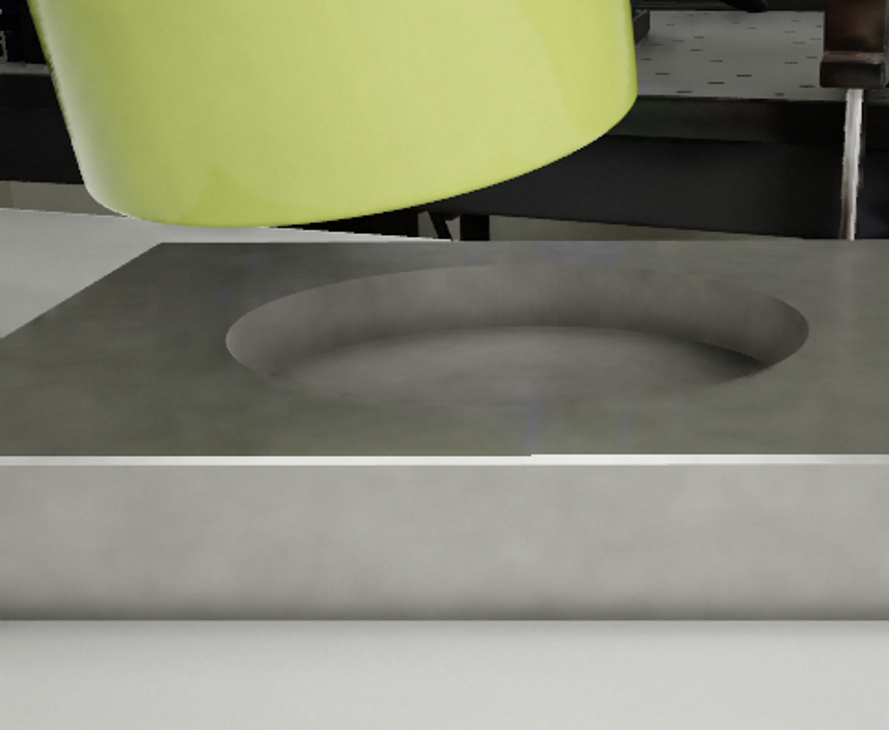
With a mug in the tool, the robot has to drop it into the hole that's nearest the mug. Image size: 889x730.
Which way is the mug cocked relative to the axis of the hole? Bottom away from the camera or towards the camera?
away
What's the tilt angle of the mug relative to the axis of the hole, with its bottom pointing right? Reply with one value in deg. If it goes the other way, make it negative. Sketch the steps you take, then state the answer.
Bottom at (366, 124)
10 mm back along its center line: (353, 59)
If it were straight, that would be at (363, 57)
The difference has a component of 9.4 px left
At about 6.76 px/mm, that's 9.4 / 6.76 = 1.4 mm
Its top leans asin(1.4 / 10) = 8° that way, so its bottom points right
So: 8
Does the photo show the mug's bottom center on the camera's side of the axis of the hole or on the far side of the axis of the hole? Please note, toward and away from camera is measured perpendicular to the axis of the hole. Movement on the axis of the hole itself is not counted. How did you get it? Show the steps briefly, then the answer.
Bottom at (366, 124), hole at (520, 321)
Gap along the axis ≈ 28.4 mm
Pushed straight in, it lands at (375, 306)
Its miss has a component of 19.7 px away from the camera
Scale that way ≈ 1.51 px/mm
Offset = 19.7 / 1.51 = 13.0 mm
So: far side
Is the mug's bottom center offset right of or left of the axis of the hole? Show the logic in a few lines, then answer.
Bottom at (366, 124), hole at (520, 321)
Gap along the axis ≈ 28.4 mm
Pushed straight in, it lands at (375, 306)
Its miss has a component of 144.4 px left
Scale that way ≈ 6.53 px/mm
Offset = 144.4 / 6.53 = 22.1 mm
So: left
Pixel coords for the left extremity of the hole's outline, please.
(227, 330)
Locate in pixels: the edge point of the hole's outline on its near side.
(541, 405)
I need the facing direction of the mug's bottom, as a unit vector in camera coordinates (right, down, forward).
[0.13, 0.88, 0.45]
